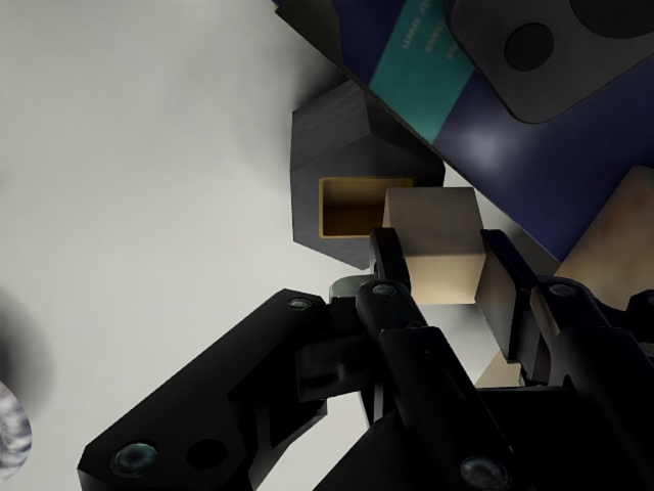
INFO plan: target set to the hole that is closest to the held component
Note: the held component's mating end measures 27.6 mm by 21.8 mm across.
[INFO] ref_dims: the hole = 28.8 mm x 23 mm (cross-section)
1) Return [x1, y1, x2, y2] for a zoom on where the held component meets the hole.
[300, 90, 610, 400]
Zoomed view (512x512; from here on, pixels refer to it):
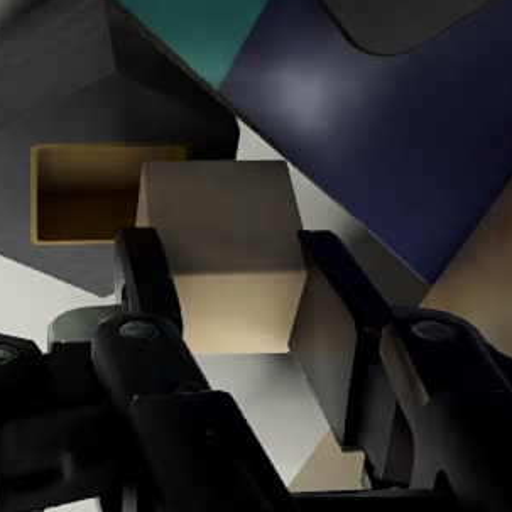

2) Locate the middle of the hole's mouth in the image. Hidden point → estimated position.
(108, 195)

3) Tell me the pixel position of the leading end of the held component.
(207, 201)

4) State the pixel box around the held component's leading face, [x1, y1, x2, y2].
[132, 157, 287, 242]

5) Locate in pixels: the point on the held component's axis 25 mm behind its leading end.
(227, 298)

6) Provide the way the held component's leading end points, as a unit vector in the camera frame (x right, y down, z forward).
[-0.03, -0.72, 0.70]

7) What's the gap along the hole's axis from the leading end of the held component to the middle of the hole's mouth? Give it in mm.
6 mm

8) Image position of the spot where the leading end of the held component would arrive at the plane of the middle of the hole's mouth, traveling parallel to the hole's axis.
(202, 183)

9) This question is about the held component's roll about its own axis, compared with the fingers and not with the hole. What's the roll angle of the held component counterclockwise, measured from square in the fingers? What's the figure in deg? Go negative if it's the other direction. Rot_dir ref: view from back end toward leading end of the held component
-1

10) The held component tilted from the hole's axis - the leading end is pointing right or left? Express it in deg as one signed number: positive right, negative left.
+1

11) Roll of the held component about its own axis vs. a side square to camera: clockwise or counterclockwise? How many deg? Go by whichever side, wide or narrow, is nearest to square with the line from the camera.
Clockwise, 16°

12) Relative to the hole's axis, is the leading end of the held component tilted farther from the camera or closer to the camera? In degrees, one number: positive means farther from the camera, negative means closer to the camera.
-6

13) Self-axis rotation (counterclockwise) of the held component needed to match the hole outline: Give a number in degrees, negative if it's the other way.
0

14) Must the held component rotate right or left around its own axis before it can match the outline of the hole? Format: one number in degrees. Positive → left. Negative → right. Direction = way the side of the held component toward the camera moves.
0

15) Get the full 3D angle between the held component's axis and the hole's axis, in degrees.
6°
